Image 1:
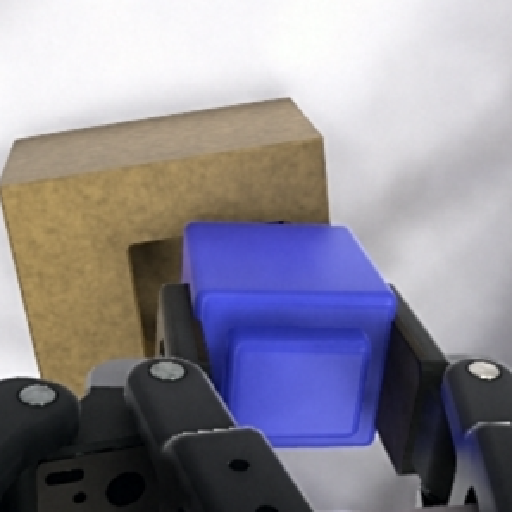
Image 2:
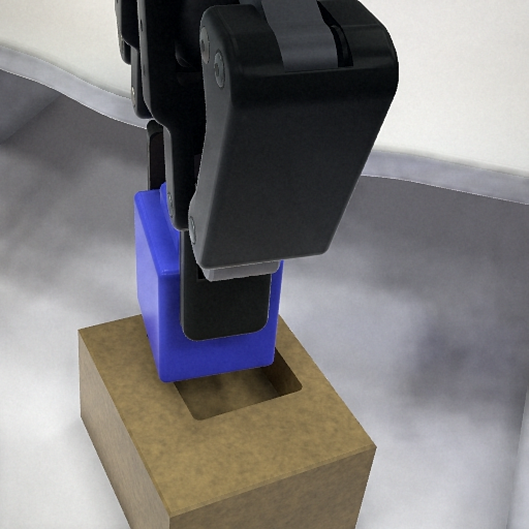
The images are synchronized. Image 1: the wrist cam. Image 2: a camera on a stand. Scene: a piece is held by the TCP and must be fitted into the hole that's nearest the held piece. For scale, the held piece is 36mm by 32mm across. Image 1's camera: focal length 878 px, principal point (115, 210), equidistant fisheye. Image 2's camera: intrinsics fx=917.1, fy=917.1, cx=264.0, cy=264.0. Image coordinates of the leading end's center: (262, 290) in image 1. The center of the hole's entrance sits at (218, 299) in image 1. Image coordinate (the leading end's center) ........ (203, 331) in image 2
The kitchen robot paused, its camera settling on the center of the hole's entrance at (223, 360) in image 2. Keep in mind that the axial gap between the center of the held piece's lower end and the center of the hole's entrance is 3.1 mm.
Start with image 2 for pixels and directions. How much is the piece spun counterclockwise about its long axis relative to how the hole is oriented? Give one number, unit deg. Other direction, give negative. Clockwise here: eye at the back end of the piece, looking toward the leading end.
-10

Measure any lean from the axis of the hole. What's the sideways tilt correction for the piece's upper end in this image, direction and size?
Right, 2°

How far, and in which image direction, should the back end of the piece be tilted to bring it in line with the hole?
2° to the right

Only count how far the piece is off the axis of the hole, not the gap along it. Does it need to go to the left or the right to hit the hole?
right

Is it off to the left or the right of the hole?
left

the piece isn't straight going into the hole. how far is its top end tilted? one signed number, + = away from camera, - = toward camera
-2°

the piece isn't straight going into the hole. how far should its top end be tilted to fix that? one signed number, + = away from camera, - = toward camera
+2°

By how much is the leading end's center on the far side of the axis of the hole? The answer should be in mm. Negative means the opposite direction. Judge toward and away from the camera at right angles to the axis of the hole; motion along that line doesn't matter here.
7.7

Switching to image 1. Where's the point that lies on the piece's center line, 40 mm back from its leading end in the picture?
(292, 378)

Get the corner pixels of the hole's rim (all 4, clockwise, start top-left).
(124, 244), (293, 218), (303, 349), (146, 373)

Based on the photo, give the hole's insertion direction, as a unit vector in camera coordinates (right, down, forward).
[-0.01, -0.35, 0.94]

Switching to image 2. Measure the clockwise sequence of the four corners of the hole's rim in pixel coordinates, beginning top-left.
(144, 332), (246, 306), (305, 389), (195, 422)

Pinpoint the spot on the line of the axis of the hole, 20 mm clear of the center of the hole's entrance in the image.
(228, 306)

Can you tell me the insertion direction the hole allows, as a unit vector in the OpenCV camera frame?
[-0.10, 0.78, 0.61]

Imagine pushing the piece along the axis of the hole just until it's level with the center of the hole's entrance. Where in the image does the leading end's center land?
(202, 339)

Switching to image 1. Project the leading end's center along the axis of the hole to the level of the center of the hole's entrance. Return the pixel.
(260, 284)
